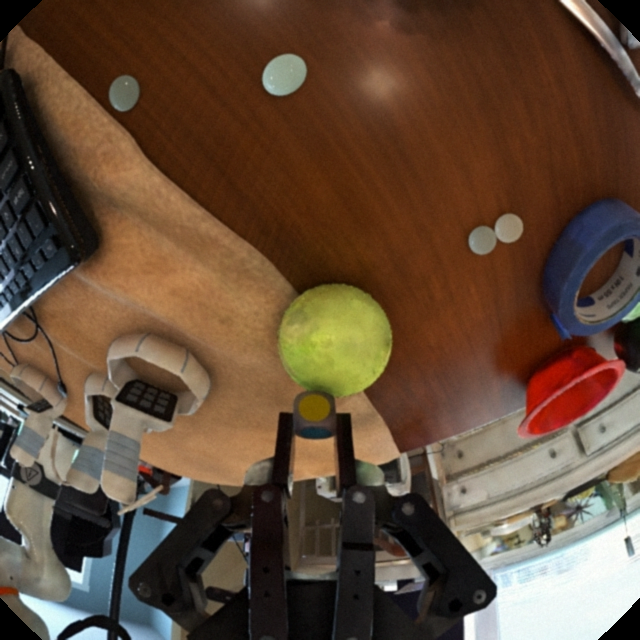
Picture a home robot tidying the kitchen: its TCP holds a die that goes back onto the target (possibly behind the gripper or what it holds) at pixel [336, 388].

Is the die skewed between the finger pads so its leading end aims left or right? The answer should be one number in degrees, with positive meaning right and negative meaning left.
-1
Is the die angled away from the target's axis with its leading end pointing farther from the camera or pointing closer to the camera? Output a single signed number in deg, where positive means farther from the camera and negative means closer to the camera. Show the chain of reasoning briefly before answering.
If it were straight, the die would be seen about 59° from end-on
It's seen about 62° from end-on
Its tail end leans 62 - 59 = 3° farther from the camera, so its leading end points closer to the camera
Final answer: -3
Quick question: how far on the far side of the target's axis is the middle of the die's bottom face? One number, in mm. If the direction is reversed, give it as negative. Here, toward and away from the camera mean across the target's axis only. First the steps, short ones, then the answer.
Leading end at (314, 398), target at (336, 388)
Gap along the axis ≈ 3.0 mm
Pushed straight on, it lands at (314, 393)
Its miss has a component of 5.6 px farther from the camera
Scale that way ≈ 1.06 px/mm
Offset = 5.6 / 1.06 = 5.3 mm
Final answer: 5.3
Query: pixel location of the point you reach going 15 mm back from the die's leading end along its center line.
(314, 425)
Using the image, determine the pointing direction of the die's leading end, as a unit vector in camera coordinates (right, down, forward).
[0.00, -0.73, 0.69]
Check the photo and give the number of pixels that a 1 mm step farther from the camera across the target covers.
1.1
